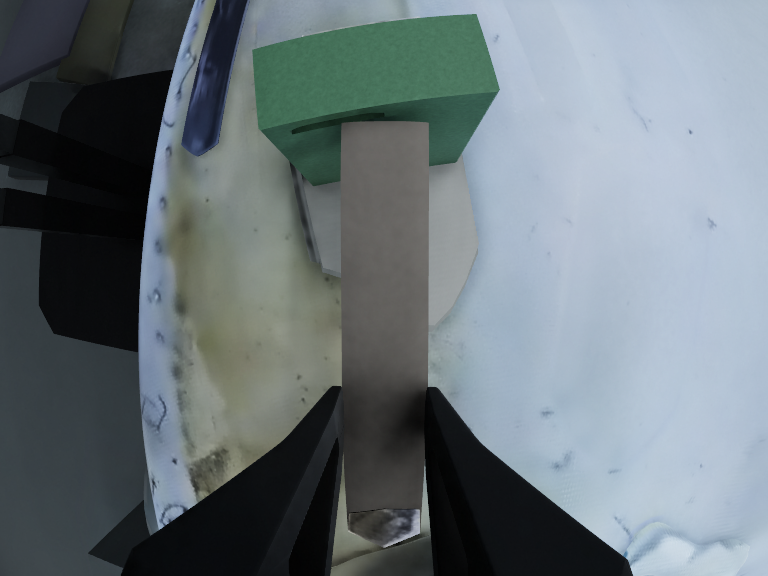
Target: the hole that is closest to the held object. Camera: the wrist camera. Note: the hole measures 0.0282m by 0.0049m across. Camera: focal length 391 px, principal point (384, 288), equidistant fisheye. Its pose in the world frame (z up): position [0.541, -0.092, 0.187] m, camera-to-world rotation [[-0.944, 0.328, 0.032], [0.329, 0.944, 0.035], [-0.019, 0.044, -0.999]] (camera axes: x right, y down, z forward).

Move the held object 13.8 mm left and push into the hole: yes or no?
No. Swing the held object's rear end 10° right, pivoting on its leading end. Then make that move, and guide it straight in.

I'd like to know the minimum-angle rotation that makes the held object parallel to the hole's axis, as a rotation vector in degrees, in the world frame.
[1, 0, 10]

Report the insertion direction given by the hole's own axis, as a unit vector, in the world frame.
[-0.17, -0.99, 0.00]

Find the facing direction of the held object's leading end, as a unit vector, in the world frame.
[-0.33, -0.94, 0.02]

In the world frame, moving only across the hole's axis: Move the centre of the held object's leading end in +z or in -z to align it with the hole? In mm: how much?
0.2 mm -z

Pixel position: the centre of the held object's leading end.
(385, 122)

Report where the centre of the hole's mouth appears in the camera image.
(336, 121)

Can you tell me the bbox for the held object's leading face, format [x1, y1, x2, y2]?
[341, 121, 428, 124]

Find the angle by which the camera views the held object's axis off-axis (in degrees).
69

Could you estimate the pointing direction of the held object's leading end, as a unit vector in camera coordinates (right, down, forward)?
[0.00, -1.00, -0.06]

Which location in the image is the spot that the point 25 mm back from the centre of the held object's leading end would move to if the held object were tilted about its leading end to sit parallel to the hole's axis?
(400, 204)

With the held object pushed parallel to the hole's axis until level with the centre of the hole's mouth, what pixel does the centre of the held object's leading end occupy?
(383, 113)
